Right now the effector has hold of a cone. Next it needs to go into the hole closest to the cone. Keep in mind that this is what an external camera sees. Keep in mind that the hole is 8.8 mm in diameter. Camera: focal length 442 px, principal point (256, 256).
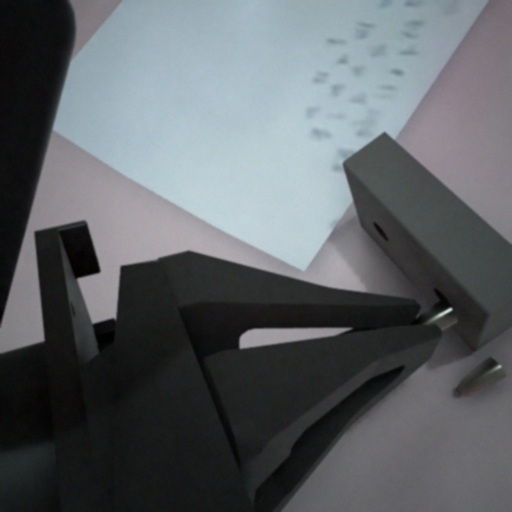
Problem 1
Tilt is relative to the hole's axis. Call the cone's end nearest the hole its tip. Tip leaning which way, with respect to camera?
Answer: Away from the camera.
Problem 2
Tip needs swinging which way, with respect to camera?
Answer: Toward the camera.
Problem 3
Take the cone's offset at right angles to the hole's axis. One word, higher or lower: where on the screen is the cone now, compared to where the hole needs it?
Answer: lower
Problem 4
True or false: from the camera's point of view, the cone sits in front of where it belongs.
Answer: True
